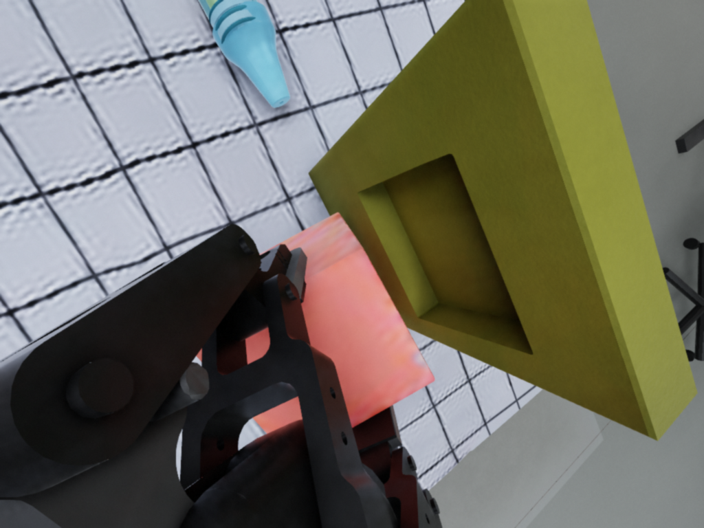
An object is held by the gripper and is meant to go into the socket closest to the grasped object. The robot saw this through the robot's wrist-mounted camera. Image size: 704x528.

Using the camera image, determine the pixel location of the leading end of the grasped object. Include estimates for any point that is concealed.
(382, 287)
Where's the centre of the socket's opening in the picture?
(428, 260)
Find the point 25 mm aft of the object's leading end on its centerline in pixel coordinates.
(337, 311)
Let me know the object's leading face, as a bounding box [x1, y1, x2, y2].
[338, 211, 438, 384]
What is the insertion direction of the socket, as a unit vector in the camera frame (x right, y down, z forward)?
[0.82, -0.49, 0.29]
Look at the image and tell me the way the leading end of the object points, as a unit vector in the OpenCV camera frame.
[0.87, -0.49, -0.01]
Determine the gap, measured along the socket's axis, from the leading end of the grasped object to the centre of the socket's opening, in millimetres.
13.3
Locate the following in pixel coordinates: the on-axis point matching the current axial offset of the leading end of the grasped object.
(403, 276)
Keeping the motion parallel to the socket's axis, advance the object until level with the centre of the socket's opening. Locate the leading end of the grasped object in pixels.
(403, 273)
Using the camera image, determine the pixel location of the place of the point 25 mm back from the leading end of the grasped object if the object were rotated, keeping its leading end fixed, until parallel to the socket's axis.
(339, 314)
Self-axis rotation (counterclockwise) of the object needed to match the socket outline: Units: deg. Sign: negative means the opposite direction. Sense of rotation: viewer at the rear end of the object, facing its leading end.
9
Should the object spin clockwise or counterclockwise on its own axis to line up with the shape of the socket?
counterclockwise
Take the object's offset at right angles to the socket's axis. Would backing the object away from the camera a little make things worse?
Yes
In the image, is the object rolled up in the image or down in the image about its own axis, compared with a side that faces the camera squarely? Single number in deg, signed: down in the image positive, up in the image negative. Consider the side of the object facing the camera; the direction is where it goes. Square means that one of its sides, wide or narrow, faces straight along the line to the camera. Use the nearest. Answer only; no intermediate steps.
27
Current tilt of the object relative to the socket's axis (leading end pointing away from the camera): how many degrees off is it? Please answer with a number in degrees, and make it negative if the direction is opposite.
-17
